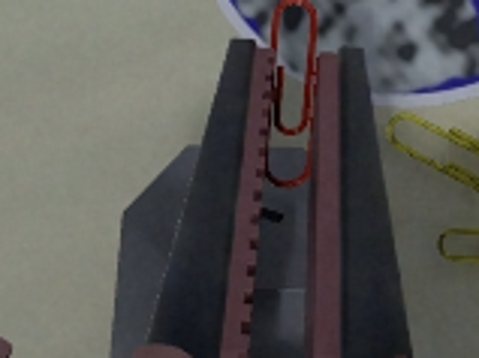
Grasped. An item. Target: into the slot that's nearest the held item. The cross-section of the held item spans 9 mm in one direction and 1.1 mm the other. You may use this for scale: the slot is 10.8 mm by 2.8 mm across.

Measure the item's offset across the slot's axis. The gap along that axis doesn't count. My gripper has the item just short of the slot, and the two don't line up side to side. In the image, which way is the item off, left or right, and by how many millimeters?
Right, 4.6 mm
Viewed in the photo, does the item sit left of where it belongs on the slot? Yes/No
No
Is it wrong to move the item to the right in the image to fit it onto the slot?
Yes
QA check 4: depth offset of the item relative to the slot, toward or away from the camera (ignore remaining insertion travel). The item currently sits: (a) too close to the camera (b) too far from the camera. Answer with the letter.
a
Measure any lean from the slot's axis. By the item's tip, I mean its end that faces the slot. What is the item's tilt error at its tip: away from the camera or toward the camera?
The tip is off by 10° toward the camera.
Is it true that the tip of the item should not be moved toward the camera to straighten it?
Yes
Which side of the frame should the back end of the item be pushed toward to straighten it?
Right
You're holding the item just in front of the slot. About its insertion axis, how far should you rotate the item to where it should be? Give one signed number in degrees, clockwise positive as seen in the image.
+22°
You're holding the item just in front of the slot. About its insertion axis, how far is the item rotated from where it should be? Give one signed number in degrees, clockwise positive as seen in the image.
-22°
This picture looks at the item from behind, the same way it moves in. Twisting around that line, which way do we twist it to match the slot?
Clockwise.
